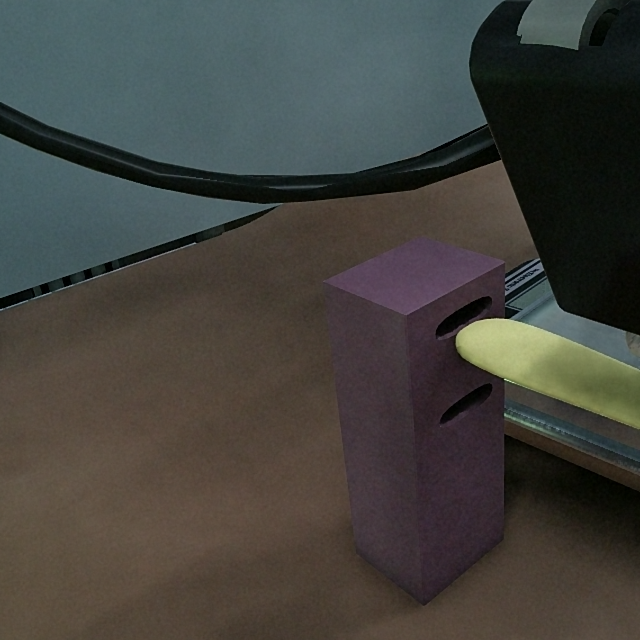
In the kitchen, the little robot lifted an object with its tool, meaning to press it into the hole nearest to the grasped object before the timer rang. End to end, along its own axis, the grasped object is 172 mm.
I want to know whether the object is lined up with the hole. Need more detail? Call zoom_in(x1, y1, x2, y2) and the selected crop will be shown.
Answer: zoom_in(350, 220, 640, 510)
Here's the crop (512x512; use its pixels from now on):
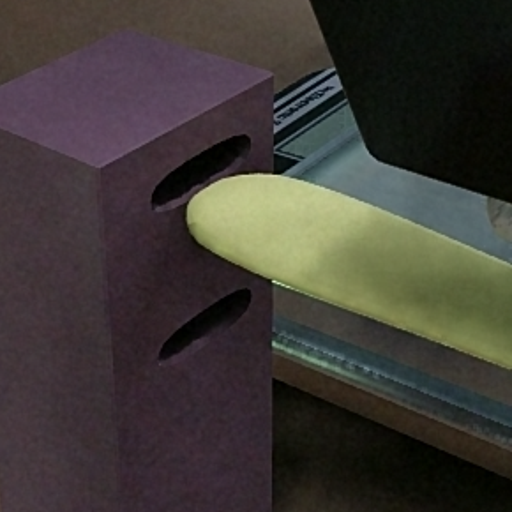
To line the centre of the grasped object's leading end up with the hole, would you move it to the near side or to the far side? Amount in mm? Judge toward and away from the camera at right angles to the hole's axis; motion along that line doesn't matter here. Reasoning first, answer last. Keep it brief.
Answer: Leading end at (202, 193), hole at (202, 172)
Gap along the axis ≈ 0.1 mm
Pushed straight in, it lands at (202, 193)
Its miss has a component of 7.6 px to the far side
Scale that way ≈ 3.67 px/mm
Offset = 7.6 / 3.67 = 2.1 mm
So: 2.1 mm to the near side
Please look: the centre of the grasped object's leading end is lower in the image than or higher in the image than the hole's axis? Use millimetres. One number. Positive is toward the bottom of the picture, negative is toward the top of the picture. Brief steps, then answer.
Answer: Leading end at (202, 193), hole at (202, 172)
Gap along the axis ≈ 0.1 mm
Pushed straight in, it lands at (202, 193)
Its miss has a component of 19.7 px toward the bottom of the picture
Scale that way ≈ 6.3 px/mm
Offset = 19.7 / 6.3 = 3.1 mm
So: 3.1
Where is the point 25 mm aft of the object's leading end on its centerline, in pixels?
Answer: (335, 247)
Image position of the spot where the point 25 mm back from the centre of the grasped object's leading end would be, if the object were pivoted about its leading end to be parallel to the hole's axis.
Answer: (335, 246)
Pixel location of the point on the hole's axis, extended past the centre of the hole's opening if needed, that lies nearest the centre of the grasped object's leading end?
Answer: (203, 172)
